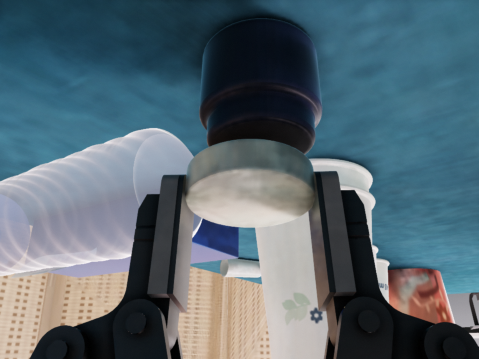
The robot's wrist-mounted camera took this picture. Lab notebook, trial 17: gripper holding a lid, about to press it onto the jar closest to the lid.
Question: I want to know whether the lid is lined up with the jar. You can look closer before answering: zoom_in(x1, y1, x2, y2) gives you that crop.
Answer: zoom_in(150, 40, 410, 300)
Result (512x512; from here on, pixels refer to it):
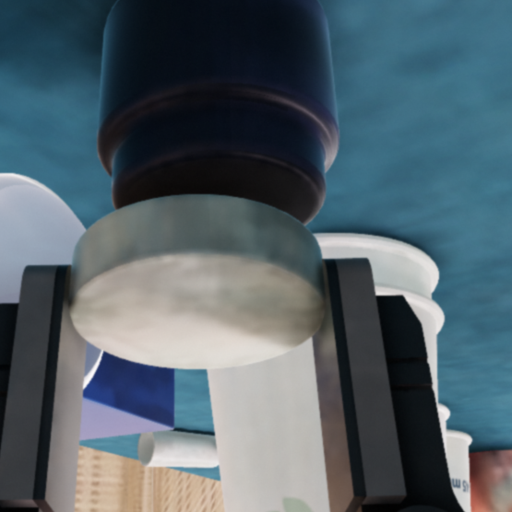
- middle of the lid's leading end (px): [196, 263]
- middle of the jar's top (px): [218, 208]
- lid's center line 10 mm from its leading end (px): [197, 319]
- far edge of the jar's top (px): [217, 252]
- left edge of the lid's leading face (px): [73, 265]
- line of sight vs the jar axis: 62°
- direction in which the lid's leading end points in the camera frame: [0.00, -0.87, 0.50]
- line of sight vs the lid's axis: 60°
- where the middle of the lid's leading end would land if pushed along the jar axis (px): [196, 218]
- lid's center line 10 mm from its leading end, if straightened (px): [197, 322]
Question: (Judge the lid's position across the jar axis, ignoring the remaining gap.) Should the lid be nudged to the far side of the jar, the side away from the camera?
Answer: No
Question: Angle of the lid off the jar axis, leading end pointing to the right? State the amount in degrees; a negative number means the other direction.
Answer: 0
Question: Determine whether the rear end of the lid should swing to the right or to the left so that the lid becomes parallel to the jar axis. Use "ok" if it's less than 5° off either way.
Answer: ok
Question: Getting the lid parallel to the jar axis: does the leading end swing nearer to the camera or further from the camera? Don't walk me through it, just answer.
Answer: nearer
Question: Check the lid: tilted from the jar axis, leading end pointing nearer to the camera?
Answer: no
